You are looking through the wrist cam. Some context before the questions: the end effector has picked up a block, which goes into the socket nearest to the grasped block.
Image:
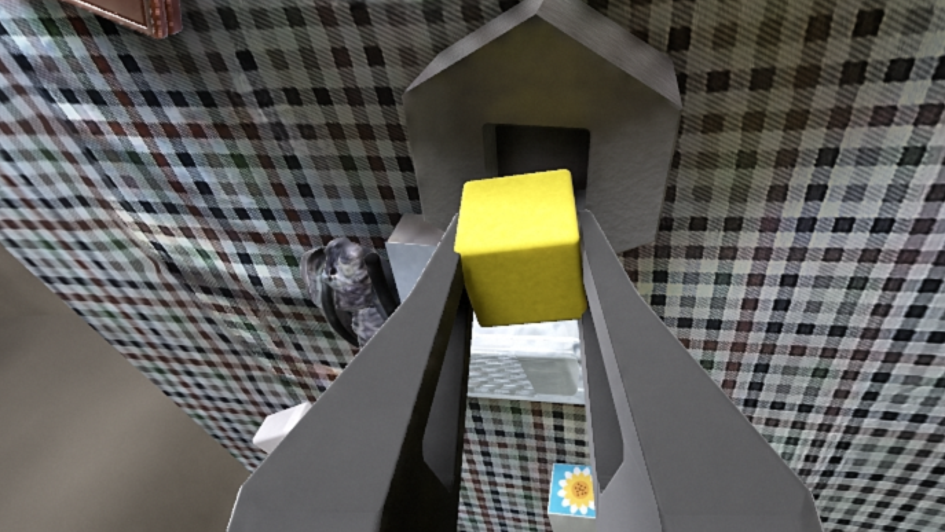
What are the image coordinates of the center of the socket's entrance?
[535, 173]
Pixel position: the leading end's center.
[524, 214]
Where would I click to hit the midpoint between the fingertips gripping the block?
[524, 225]
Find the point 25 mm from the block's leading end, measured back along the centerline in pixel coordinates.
[523, 282]
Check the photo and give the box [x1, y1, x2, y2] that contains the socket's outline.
[481, 122, 591, 218]
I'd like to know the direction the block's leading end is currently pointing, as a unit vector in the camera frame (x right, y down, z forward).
[0.02, -0.66, 0.75]
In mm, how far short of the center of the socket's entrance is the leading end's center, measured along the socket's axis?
18 mm
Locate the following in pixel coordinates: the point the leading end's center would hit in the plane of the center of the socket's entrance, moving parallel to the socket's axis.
[534, 179]
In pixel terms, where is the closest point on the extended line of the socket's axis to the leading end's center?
[525, 208]
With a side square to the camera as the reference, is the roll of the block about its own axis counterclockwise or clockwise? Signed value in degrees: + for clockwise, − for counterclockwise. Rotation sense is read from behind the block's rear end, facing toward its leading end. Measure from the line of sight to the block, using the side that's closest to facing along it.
-9
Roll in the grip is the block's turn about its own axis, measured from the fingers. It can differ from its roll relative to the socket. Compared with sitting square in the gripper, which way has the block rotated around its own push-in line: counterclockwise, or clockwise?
It has rotated counterclockwise, by 8 degrees.
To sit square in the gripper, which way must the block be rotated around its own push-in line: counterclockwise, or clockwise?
It must be rotated clockwise, by 8 degrees.
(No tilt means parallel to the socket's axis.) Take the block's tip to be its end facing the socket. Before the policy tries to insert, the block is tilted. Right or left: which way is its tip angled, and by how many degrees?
Left, 9 degrees
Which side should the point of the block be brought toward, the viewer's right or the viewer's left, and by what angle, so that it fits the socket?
The viewer's right, 9°
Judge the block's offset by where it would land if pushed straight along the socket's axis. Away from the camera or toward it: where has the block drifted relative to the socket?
Away from it
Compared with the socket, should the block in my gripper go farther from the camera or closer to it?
It should go closer to the camera.
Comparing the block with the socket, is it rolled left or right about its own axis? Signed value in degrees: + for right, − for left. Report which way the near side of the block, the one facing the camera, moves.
-8
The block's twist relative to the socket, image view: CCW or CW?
CCW
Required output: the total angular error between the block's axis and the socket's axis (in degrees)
9°
